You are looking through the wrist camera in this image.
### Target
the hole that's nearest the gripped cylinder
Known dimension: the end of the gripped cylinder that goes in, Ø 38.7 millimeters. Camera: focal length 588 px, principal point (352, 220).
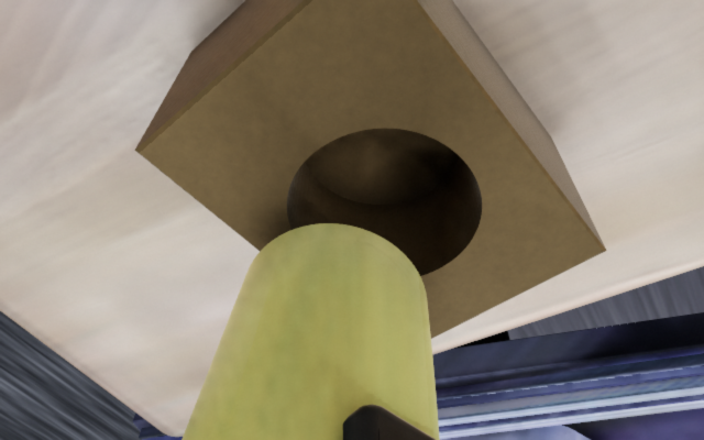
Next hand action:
Swing the gripped cylinder's rear end 10° away from the camera, pivoting on its leading end. Move the gripped cylinder 10 mm right and 12 mm towards the camera. Then slide it straight in.

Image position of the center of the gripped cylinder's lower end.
(335, 302)

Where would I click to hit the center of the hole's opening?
(384, 213)

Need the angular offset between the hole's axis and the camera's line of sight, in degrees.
38°

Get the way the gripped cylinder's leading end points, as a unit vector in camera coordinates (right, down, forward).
[0.05, -0.48, 0.88]

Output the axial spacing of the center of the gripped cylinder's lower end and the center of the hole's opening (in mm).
15 mm

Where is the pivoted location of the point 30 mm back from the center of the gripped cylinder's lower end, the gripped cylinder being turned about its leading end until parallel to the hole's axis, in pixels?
(328, 433)

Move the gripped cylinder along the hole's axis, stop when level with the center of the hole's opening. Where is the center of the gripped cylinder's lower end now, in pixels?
(337, 254)

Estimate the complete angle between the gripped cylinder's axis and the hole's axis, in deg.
10°
